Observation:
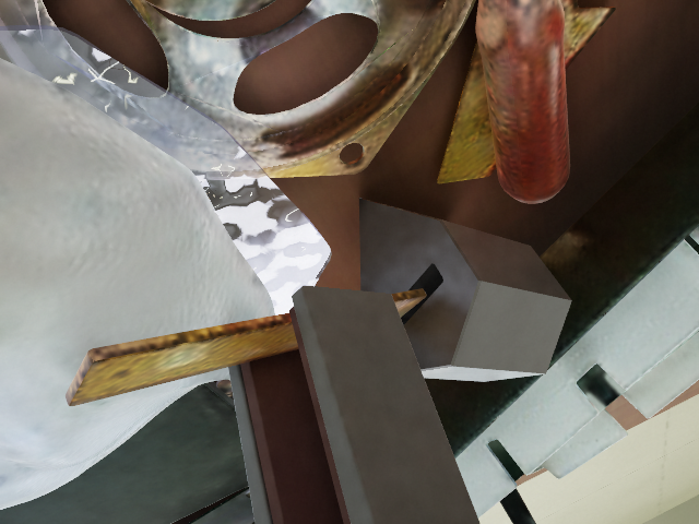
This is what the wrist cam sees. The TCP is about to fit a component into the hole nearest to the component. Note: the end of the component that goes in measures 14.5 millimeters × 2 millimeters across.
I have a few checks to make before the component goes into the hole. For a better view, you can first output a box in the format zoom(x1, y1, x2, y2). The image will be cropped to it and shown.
zoom(200, 130, 550, 480)
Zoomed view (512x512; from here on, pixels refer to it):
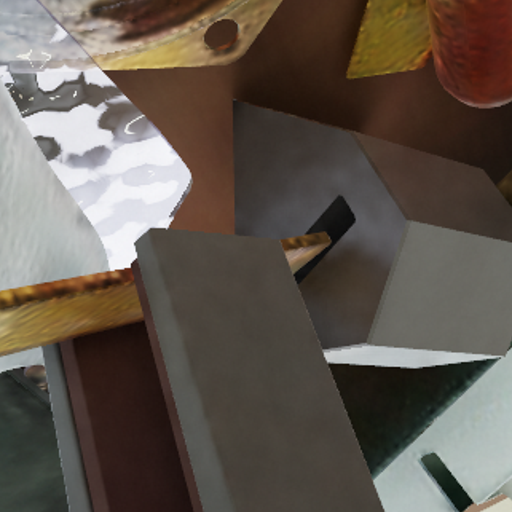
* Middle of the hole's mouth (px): (313, 246)
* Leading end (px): (302, 259)
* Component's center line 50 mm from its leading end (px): (25, 321)
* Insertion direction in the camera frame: [0.77, 0.16, 0.62]
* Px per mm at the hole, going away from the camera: 4.6
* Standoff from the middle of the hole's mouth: 1.6 mm
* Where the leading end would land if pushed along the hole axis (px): (310, 260)
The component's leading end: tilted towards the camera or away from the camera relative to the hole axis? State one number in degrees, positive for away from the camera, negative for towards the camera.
9
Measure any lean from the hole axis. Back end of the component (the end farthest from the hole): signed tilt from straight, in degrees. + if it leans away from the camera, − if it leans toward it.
-9°
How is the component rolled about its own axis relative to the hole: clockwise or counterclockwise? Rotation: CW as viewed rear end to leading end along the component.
Clockwise
